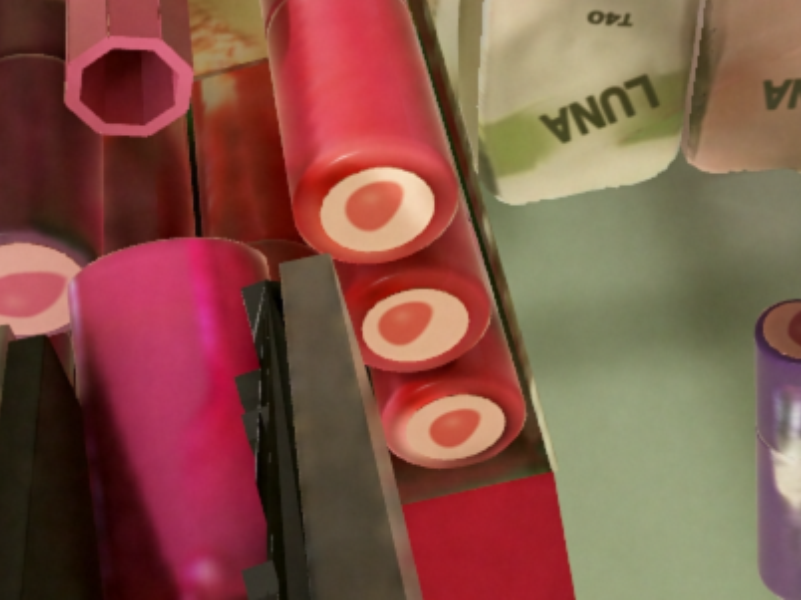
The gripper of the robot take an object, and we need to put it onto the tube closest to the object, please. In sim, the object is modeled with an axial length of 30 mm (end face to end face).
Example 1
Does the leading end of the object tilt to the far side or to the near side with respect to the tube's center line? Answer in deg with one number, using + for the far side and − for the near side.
-23

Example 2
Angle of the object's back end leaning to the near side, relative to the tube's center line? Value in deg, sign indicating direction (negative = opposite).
-23

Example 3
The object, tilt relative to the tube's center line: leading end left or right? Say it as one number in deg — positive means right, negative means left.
-5

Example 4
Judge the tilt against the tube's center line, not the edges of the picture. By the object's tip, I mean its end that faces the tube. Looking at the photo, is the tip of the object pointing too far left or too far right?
It's pointing too far left.
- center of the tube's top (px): (128, 88)
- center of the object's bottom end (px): (166, 275)
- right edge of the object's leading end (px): (266, 261)
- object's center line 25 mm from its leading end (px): (211, 578)
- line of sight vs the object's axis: 69°

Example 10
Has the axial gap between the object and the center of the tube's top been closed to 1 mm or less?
no
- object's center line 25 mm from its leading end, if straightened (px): (181, 527)
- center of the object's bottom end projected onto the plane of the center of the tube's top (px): (155, 89)
